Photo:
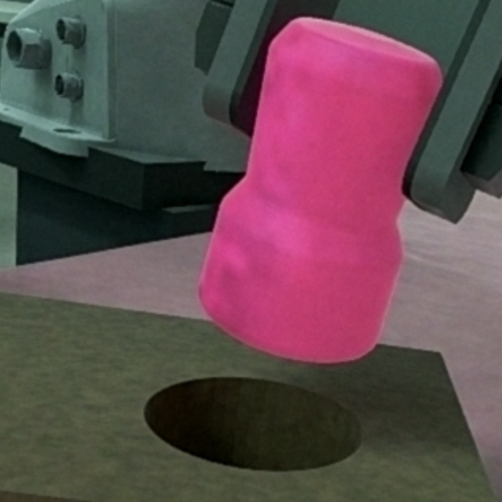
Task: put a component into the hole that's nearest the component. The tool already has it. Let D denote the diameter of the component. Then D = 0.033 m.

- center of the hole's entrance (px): (255, 419)
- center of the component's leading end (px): (287, 320)
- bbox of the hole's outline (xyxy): [143, 377, 363, 471]
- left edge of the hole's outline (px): (145, 404)
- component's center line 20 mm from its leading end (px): (317, 215)
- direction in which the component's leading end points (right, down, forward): [-0.27, 0.84, 0.47]
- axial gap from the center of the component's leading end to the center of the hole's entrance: 16 mm
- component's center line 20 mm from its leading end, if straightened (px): (302, 209)
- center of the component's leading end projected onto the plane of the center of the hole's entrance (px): (275, 404)

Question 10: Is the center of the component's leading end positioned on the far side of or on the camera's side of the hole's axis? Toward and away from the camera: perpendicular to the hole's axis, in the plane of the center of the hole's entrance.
far side

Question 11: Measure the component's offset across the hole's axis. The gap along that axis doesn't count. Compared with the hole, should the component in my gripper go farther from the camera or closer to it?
It should go closer to the camera.

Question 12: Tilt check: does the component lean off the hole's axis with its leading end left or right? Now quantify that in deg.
7 degrees left

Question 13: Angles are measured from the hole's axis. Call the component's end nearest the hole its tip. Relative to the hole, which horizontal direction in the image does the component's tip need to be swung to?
Right

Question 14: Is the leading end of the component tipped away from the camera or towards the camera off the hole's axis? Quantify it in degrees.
6 degrees away

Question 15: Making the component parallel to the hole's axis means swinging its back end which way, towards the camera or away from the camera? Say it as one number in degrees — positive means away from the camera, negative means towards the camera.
6
